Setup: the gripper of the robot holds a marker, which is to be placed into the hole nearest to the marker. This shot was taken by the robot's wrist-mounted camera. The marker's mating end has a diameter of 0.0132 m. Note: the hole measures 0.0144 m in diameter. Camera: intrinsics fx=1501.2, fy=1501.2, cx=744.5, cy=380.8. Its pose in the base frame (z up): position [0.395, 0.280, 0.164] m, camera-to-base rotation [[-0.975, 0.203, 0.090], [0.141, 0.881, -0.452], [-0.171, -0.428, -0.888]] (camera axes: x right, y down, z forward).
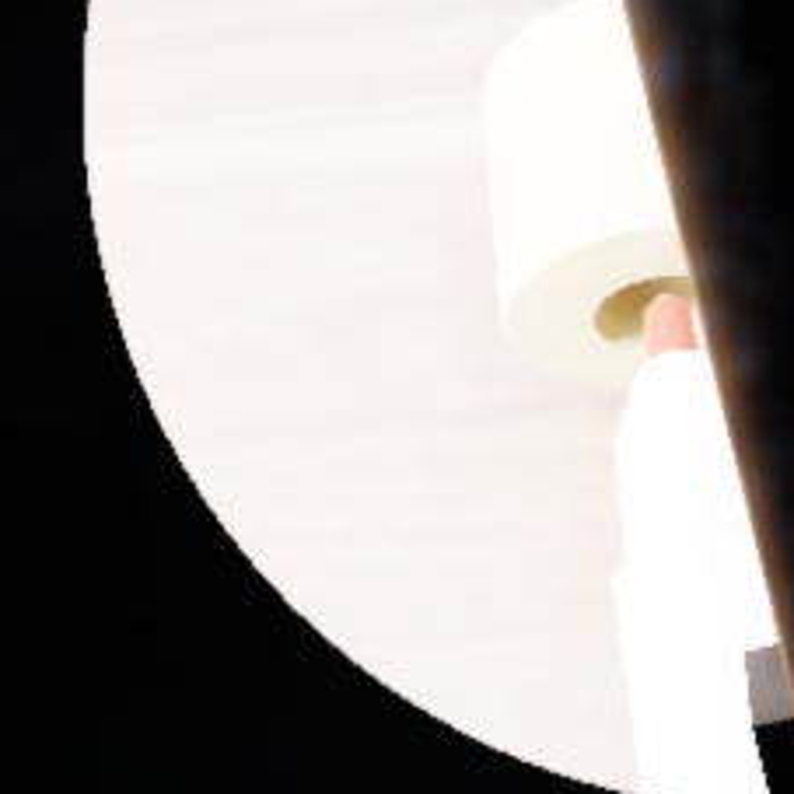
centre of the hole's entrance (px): (666, 314)
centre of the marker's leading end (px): (663, 293)
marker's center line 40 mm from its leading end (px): (737, 716)
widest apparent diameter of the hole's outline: 146 px
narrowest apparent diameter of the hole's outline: 73 px
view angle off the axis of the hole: 60°
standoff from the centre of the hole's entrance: 0.33 cm
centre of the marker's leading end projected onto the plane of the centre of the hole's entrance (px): (659, 263)
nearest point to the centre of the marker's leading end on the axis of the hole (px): (670, 343)

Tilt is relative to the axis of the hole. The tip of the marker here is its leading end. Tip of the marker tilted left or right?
Left

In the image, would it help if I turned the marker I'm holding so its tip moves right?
Yes

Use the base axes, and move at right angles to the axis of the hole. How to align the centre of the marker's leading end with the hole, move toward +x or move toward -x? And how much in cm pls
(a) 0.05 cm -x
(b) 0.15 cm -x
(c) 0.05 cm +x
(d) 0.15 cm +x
d

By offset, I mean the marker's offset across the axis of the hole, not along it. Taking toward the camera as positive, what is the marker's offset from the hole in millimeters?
9.6 mm

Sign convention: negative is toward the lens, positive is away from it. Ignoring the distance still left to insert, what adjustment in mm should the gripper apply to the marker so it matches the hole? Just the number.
9.6

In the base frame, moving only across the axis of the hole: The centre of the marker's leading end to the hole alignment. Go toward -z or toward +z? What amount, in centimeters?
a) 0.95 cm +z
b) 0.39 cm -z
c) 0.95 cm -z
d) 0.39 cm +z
c

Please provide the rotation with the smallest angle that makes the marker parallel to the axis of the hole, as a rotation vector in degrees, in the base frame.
[-1, 0, -2]

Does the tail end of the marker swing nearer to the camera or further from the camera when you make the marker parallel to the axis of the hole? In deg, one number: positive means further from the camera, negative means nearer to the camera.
1

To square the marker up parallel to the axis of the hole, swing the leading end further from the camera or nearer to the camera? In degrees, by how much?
nearer, 1°

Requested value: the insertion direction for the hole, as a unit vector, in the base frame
[0.00, -1.00, 0.00]

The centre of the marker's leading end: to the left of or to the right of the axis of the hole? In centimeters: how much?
0.00 cm
